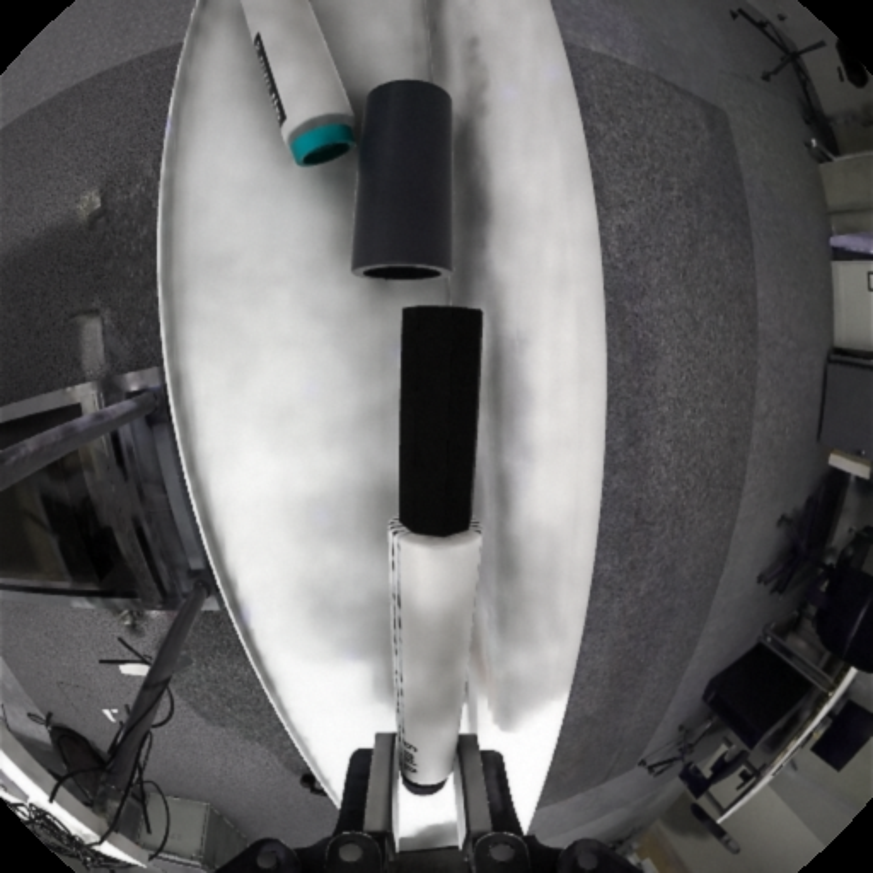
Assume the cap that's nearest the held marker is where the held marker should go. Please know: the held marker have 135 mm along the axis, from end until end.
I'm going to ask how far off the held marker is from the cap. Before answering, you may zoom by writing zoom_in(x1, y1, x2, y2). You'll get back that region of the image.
zoom_in(310, 160, 700, 550)
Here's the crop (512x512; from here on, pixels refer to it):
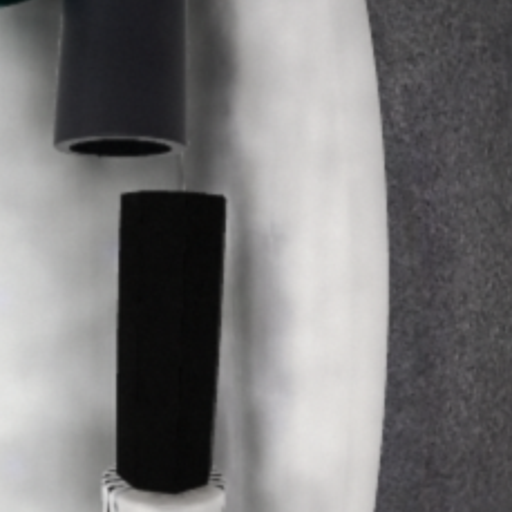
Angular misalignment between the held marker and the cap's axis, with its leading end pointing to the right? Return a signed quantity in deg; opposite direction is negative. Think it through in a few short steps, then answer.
Leading end at x=174, y=196
30 mm back along its center line: x=166, y=420
If it were straight, that would be at x=169, y=420
The difference has a component of 3.2 px to the left
At about 7.29 px/mm, that's 3.2 / 7.29 = 0.4 mm
Its rear end leans asin(0.4 / 30) = 1° that way, so its leading end points to the right
Answer: 1
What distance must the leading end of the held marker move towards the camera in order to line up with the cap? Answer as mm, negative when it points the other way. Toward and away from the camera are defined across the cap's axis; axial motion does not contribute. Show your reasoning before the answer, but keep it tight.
Leading end at x=174, y=196, cap at x=120, y=146
Gap along the axis ≈ 8.4 mm
Pushed straight in, it lands at x=175, y=132
Its miss has a component of 14.4 px nearer to the camera
Scale that way ≈ 1.34 px/mm
Offset = 14.4 / 1.34 = 10.7 mm
Answer: -10.7
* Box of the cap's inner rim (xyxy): [68, 136, 171, 154]
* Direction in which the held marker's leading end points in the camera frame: [0.03, -0.97, -0.23]
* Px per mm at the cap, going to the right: 6.8
